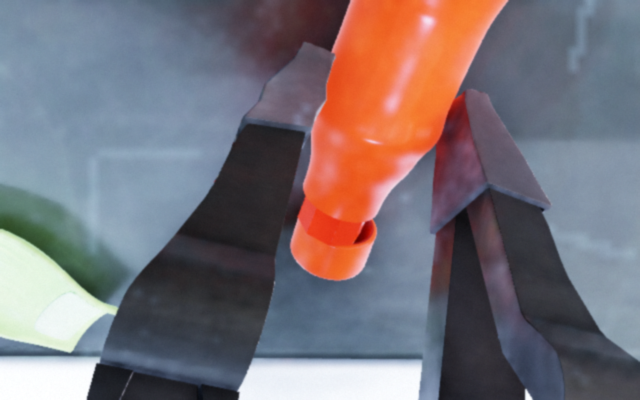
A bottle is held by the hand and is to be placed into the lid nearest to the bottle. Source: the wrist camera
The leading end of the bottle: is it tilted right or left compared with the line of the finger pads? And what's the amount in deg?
left, 1°

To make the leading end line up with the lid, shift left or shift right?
right

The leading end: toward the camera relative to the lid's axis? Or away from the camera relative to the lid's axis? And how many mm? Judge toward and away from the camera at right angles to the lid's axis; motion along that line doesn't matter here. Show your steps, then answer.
Leading end at (328, 225), lid at (339, 220)
Gap along the axis ≈ 3.0 mm
Pushed straight in, it lands at (325, 234)
Its miss has a component of 17.9 px toward the camera
Scale that way ≈ 2.43 px/mm
Offset = 17.9 / 2.43 = 7.4 mm
Answer: toward, 7.4 mm

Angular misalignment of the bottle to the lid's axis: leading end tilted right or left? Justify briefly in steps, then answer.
Leading end at (328, 225)
50 mm back along its center line: (406, 43)
If it were straight, that would be at (391, 41)
The difference has a component of 14.5 px right
At about 4.86 px/mm, that's 14.5 / 4.86 = 3.0 mm
Its back end leans asin(3.0 / 50) = 3° that way, so its leading end points left
Answer: left

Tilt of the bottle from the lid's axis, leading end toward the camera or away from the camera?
toward

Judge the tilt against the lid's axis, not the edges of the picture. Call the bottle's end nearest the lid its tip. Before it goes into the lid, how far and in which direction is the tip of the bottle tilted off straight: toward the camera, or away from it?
2° toward the camera
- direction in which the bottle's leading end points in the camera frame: [-0.31, 0.77, 0.55]
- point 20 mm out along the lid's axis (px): (361, 156)
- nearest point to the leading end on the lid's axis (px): (342, 211)
